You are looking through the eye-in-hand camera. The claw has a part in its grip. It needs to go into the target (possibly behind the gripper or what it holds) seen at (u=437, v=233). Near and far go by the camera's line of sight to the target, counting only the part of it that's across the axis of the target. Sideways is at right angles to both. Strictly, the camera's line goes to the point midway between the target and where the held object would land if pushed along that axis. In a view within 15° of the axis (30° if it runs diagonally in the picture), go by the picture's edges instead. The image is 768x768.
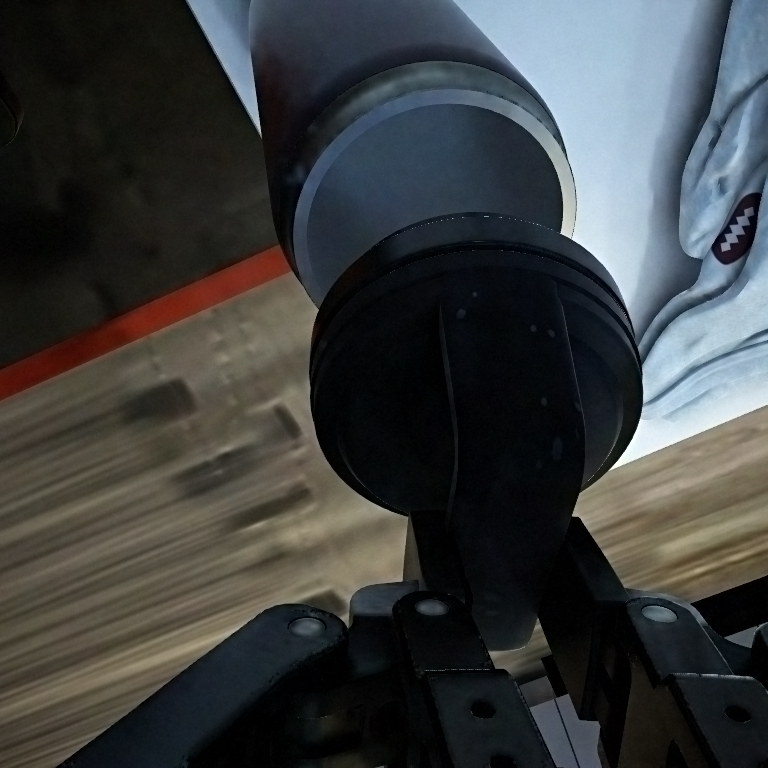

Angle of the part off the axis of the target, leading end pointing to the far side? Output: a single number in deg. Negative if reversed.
-2

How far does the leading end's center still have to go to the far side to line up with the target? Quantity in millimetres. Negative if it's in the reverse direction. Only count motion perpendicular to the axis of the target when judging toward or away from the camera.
-13.5

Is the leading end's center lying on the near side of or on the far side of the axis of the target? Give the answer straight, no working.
Far side

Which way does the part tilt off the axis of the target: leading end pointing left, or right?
Right

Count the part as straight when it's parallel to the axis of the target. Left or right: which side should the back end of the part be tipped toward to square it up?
Right
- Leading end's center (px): (465, 331)
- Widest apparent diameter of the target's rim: 265 px
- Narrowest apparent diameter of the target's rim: 230 px
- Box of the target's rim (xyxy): [306, 103, 562, 342]
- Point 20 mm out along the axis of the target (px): (453, 270)
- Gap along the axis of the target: 27.4 mm
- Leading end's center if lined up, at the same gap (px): (460, 285)
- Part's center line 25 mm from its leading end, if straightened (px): (491, 391)
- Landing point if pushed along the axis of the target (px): (442, 277)
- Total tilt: 10°
